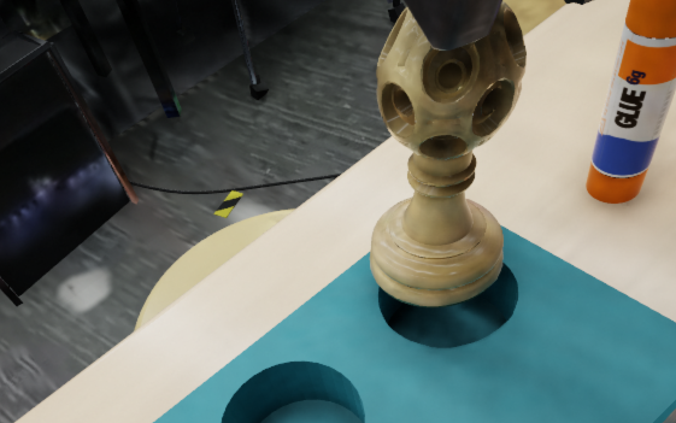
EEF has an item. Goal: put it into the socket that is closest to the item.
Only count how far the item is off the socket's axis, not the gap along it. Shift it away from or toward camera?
Toward

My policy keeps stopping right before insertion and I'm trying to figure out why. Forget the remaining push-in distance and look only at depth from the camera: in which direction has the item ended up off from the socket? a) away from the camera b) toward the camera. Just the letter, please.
a

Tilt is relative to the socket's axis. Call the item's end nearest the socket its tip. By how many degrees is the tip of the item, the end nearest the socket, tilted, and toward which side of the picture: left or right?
3° to the left

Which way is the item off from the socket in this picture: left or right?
left

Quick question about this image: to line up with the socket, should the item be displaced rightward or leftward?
It should be displaced rightward.

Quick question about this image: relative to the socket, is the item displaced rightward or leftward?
It's displaced leftward.

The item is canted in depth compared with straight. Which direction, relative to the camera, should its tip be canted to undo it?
Away from the camera

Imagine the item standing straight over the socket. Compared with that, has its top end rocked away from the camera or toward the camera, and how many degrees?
Away from the camera, 3 degrees.

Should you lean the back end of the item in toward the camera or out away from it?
toward
